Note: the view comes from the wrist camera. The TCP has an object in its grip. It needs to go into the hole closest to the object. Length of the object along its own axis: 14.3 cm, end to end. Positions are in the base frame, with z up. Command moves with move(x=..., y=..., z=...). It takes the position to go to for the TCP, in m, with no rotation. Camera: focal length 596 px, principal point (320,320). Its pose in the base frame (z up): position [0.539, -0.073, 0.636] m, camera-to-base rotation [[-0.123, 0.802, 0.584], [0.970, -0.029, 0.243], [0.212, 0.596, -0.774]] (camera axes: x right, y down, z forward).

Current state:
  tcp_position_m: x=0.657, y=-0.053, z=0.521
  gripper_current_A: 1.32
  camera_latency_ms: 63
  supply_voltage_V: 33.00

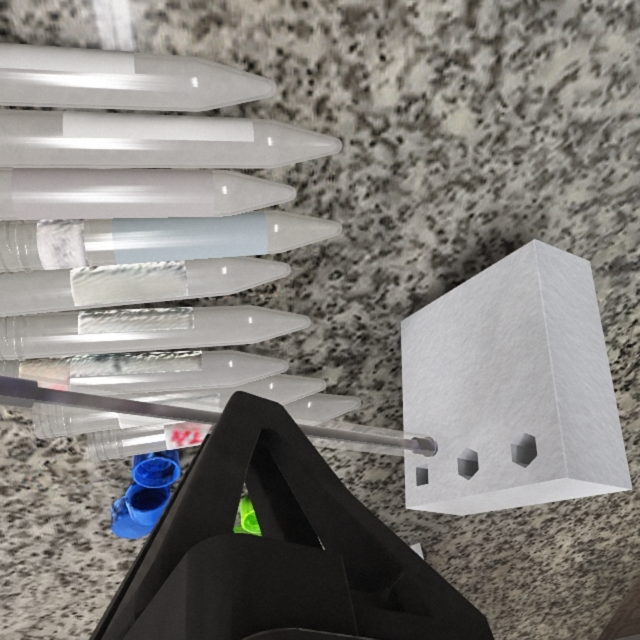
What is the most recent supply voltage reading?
33.00 V
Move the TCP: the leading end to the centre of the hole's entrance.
move(x=0.662, y=-0.040, z=0.525)
